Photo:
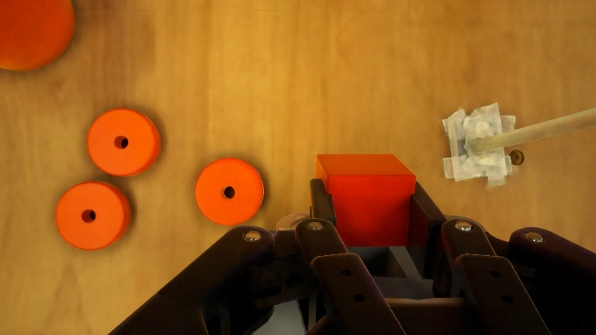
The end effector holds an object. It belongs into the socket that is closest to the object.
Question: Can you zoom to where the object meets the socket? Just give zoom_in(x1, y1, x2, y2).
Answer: zoom_in(270, 110, 470, 310)
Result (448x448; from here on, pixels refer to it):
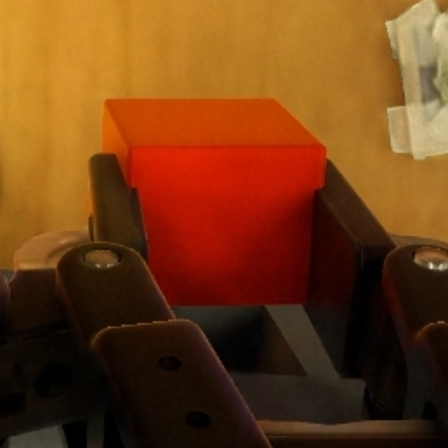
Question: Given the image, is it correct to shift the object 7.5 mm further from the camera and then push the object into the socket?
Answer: Not yet. Tilt the object's tail end 2.6 degrees to the right and 6.4 degrees further from the camera, pivoting on its leading end. Then make that move, and guide it straight in.
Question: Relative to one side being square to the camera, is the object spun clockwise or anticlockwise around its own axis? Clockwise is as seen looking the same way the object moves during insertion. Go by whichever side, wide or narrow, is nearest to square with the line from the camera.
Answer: anticlockwise
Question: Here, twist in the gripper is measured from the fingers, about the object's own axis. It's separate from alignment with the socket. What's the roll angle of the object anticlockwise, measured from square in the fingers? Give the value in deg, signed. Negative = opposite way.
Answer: 2.0
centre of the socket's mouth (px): (194, 331)
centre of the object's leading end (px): (199, 267)
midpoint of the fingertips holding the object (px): (205, 202)
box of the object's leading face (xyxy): [100, 232, 318, 309]
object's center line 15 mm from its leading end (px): (204, 190)
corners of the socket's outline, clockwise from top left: (96, 294), (263, 304), (312, 376), (109, 364)
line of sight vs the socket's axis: 68.8 degrees
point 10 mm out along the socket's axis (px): (199, 282)
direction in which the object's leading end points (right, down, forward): [-0.01, 0.96, 0.27]
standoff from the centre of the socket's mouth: 15.4 mm
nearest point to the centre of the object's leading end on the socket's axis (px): (202, 255)
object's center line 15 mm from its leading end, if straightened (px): (208, 187)
